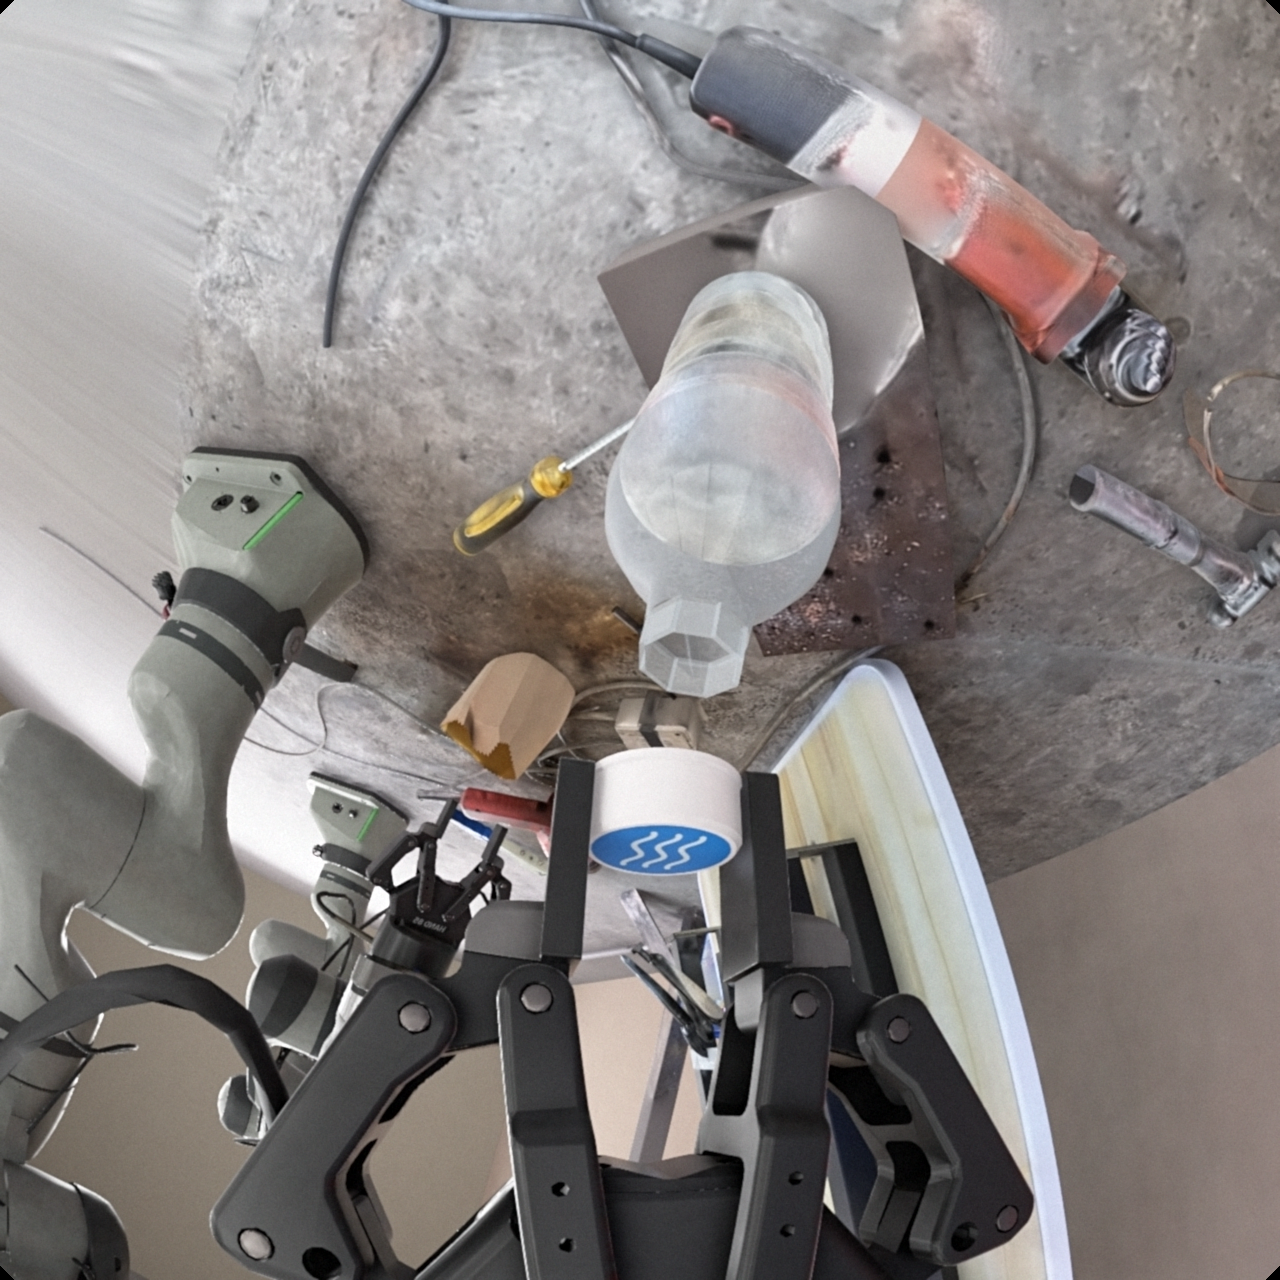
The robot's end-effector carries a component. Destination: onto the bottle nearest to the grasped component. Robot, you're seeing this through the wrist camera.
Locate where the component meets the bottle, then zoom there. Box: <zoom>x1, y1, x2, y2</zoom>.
<zoom>530, 570, 870, 910</zoom>
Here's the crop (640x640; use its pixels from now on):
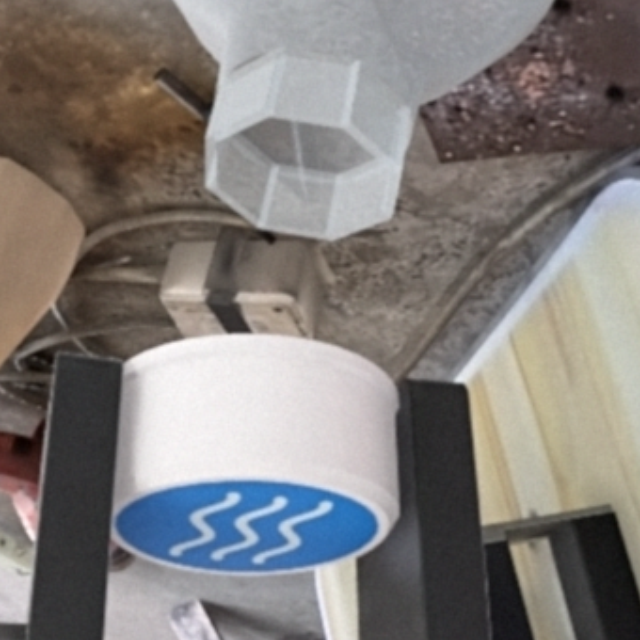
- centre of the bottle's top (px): (300, 178)
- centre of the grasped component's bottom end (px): (249, 408)
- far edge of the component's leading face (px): (236, 468)
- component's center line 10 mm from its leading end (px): (248, 495)
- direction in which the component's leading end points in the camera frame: [0.03, -0.76, 0.65]
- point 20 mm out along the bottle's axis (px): (272, 312)
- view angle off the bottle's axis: 52°
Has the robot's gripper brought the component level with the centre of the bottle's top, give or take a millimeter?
no
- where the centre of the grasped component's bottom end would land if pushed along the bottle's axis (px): (301, 162)
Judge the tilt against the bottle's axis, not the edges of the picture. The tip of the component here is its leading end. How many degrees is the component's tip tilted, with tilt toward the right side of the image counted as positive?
-11°
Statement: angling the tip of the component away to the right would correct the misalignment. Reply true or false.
true
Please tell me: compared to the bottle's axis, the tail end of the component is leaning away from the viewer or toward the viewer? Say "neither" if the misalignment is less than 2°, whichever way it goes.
neither
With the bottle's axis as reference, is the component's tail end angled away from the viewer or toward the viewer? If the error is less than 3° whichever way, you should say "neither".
neither
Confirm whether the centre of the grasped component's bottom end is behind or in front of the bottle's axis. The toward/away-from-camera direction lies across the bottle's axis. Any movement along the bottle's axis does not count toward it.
in front
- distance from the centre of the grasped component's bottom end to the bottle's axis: 3 mm
